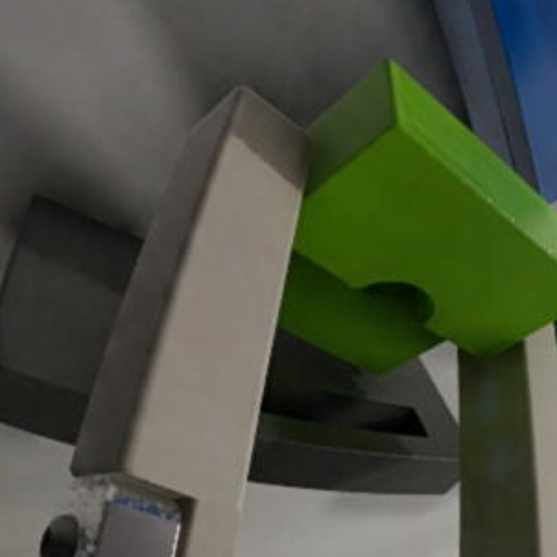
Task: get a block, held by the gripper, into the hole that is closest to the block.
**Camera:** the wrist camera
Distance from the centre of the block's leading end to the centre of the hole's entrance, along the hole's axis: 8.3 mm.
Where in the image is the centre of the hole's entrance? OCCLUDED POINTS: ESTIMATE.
[322, 406]
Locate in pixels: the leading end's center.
[289, 315]
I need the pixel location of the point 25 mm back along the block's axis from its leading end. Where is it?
[365, 264]
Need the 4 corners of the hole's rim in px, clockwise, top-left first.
[194, 359], [413, 407], [429, 437], [199, 398]
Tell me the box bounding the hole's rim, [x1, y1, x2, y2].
[194, 359, 429, 437]
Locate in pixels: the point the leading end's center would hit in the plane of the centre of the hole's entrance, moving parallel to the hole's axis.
[272, 339]
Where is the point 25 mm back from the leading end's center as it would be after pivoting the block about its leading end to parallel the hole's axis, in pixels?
[346, 233]
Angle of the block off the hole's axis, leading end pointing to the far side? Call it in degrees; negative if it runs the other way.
11
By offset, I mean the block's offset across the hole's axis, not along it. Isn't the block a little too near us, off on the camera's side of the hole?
No
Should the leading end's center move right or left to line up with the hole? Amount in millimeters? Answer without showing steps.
18.4 mm right
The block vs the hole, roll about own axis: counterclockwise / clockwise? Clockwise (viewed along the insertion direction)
clockwise
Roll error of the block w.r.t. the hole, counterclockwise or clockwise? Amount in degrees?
6° clockwise
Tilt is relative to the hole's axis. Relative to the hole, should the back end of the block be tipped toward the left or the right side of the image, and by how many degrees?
Toward the left side, 17 degrees
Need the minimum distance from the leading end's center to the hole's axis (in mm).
21.1
